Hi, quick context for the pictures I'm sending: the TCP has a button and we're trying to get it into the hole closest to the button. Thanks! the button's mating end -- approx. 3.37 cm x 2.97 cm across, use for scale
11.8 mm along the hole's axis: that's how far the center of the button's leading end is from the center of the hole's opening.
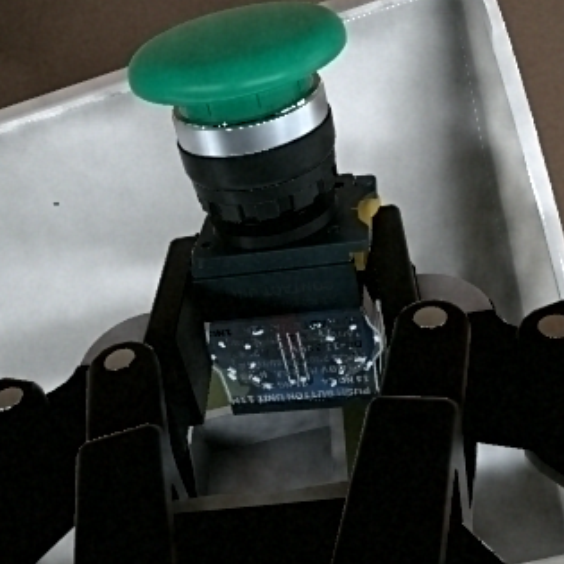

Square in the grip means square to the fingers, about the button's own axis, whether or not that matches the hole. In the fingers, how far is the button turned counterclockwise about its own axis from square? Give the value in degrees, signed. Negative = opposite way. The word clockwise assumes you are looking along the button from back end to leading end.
-5

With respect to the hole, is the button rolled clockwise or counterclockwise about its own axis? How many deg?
Clockwise, 5°

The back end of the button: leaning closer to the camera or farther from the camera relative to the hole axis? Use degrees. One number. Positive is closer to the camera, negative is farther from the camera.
-1

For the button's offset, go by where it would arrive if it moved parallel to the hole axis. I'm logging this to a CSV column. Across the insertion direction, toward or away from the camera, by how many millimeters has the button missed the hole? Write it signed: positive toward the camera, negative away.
-6

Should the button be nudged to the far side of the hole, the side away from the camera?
No

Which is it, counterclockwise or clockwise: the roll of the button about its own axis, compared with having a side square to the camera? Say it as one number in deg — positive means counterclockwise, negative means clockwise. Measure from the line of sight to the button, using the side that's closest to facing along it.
-13

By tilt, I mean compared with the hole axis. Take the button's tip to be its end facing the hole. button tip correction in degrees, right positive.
8
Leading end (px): [311, 365]
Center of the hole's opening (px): [257, 455]
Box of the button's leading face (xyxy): [233, 320, 381, 416]
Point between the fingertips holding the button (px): [291, 255]
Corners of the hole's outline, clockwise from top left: [193, 422], [327, 388], [334, 495], [179, 530]
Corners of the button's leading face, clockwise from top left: [252, 332], [381, 320], [380, 405], [233, 416]
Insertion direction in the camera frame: [0.33, 0.77, 0.54]
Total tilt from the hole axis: 8°
